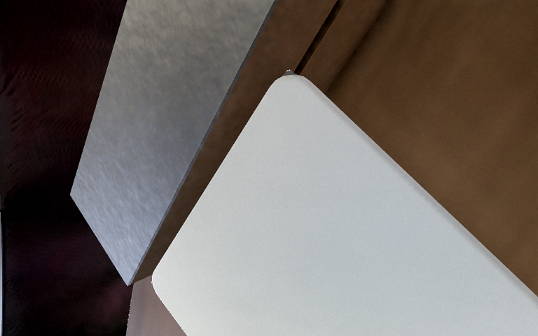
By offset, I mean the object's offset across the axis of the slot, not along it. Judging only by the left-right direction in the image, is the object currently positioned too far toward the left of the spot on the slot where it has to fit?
Yes
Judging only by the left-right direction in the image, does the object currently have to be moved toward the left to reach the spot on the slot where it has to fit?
No
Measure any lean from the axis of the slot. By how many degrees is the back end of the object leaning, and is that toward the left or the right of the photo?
2°, toward the right.
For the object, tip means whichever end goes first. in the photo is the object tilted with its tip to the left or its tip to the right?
left
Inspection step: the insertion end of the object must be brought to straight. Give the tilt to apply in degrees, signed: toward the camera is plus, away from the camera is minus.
-4°
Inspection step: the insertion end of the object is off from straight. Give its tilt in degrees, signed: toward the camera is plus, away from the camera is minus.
4°
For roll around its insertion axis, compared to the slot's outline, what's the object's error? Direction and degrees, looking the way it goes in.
Clockwise 3°
